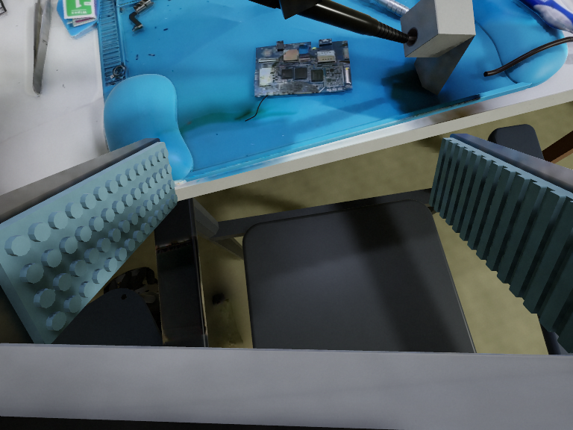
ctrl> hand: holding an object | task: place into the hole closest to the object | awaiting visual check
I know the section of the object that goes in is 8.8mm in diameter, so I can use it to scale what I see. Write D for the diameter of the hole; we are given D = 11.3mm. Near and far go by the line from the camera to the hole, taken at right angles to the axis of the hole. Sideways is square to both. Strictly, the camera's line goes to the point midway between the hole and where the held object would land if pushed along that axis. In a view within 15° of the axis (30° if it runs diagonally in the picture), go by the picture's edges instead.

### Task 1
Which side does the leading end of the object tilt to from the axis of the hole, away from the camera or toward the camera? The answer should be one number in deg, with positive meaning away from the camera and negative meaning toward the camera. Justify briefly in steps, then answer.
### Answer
Leading end at (406, 39)
50 mm back along its center line: (357, 22)
If it were straight, that would be at (350, 38)
The difference has a component of 4.4 px toward the camera
At about 0.77 px/mm, that's 4.4 / 0.77 = 5.7 mm
Its back end leans asin(5.7 / 50) = 7° that way, so its leading end points away from the camera
Answer: +7
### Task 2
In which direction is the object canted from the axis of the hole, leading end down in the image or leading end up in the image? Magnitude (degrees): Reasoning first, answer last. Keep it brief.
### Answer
Leading end at (406, 39)
50 mm back along its center line: (357, 22)
If it were straight, that would be at (350, 38)
The difference has a component of 15.8 px up in the image
At about 1.69 px/mm, that's 15.8 / 1.69 = 9.3 mm
Its back end leans asin(9.3 / 50) = 11° that way, so its leading end points down in the image
Answer: down, 11 deg
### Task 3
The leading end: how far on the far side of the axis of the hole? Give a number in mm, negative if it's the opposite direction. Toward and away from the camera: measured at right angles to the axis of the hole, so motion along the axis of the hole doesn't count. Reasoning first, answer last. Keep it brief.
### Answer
Leading end at (406, 39), hole at (411, 37)
Gap along the axis ≈ 3.1 mm
Pushed straight in, it lands at (409, 39)
Its miss has a component of 1.9 px away from the camera
Scale that way ≈ 0.9 px/mm
Offset = 1.9 / 0.9 = 2.1 mm
Answer: +2.1
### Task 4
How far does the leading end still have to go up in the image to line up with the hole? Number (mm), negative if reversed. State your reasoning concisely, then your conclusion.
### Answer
Leading end at (406, 39), hole at (411, 37)
Gap along the axis ≈ 3.1 mm
Pushed straight in, it lands at (409, 39)
Its miss has a component of 2.5 px down in the image
Scale that way ≈ 1.55 px/mm
Offset = 2.5 / 1.55 = 1.6 mm
Answer: +1.6
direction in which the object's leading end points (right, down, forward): [0.87, -0.06, 0.50]
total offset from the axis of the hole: 2.6 mm
